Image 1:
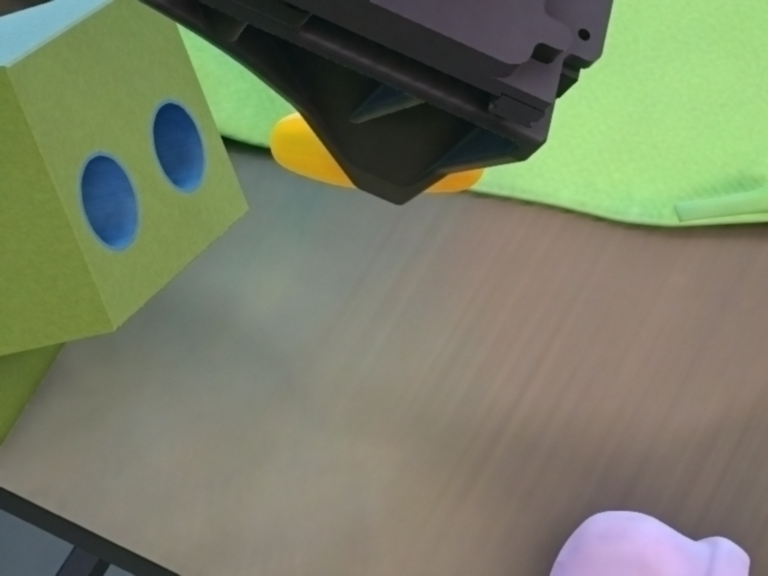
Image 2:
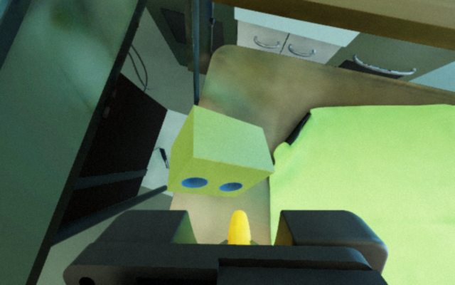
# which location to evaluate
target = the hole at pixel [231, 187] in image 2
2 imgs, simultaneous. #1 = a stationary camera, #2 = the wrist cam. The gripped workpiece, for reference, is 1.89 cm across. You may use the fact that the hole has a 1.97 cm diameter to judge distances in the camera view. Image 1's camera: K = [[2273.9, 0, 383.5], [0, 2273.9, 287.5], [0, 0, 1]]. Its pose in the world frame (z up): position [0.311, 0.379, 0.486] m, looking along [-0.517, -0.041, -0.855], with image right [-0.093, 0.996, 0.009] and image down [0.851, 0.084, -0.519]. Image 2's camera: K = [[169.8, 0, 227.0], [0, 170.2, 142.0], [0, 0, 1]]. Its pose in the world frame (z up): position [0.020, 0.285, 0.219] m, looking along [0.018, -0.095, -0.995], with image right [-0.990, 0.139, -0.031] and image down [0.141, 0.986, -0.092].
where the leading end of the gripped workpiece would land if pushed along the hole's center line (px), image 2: (236,190)

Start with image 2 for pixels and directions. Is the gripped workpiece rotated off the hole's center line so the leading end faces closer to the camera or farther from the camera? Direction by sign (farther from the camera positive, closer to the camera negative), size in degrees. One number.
-14

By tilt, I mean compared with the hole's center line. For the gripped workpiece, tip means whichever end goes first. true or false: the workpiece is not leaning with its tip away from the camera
true

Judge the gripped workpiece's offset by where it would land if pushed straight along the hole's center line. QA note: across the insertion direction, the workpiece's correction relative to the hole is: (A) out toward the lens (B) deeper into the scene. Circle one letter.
A

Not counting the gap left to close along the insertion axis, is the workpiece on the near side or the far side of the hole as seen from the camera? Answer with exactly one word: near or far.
far
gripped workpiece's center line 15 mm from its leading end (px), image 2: (239,229)
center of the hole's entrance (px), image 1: (178,146)
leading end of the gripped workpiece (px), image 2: (239,210)

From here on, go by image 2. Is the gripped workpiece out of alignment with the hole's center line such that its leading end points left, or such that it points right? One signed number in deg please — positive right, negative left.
9

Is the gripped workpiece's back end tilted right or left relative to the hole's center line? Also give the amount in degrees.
9° left
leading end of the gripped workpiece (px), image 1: (273,140)
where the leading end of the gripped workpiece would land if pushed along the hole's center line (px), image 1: (209,157)
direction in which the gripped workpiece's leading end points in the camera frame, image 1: [-0.93, -0.08, 0.35]
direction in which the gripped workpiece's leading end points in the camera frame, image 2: [0.04, -0.93, 0.36]
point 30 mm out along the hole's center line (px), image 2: (235,224)
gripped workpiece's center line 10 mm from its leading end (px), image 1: (314,143)

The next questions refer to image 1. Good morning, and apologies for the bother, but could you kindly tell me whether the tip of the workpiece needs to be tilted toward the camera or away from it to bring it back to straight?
Away

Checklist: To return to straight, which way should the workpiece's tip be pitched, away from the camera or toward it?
The tip should be pitched 4° away from the camera.

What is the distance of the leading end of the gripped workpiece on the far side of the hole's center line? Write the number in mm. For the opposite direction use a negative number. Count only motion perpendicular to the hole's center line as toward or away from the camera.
11.6

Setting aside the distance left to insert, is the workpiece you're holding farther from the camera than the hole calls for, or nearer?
Farther
